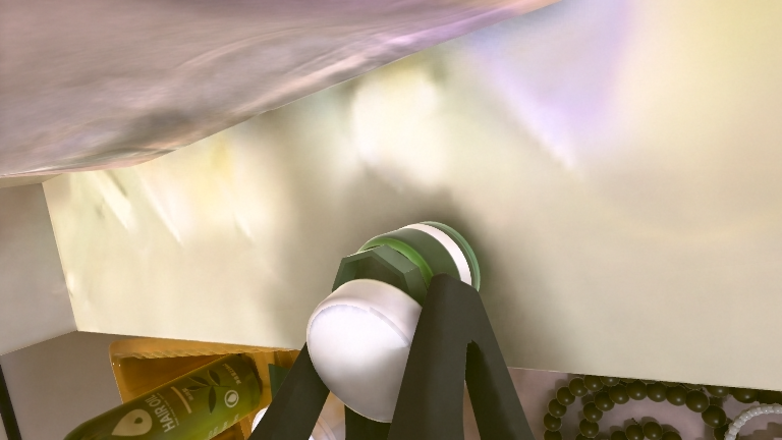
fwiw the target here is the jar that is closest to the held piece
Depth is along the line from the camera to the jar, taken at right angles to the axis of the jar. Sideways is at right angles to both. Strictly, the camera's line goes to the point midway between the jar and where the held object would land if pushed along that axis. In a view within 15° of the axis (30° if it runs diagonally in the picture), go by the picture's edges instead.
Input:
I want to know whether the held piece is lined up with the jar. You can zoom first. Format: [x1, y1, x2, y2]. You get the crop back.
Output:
[180, 110, 510, 440]
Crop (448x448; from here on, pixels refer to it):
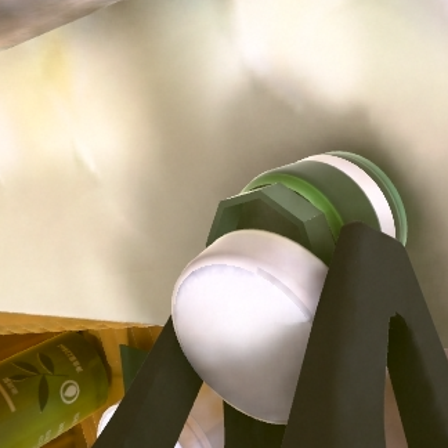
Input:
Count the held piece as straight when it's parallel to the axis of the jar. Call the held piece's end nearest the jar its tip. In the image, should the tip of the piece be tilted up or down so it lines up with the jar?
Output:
down
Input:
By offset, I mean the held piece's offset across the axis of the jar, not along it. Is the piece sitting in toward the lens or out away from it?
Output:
in
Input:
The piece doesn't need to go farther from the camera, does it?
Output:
Yes, it does.
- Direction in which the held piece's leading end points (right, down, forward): [0.51, -0.34, 0.79]
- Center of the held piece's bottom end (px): (276, 312)
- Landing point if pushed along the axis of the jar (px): (289, 304)
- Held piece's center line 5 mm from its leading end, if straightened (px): (257, 323)
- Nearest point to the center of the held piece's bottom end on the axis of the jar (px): (246, 268)
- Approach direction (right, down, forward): [0.60, -0.19, 0.77]
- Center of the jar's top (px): (260, 261)
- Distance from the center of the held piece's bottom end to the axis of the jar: 9.1 mm
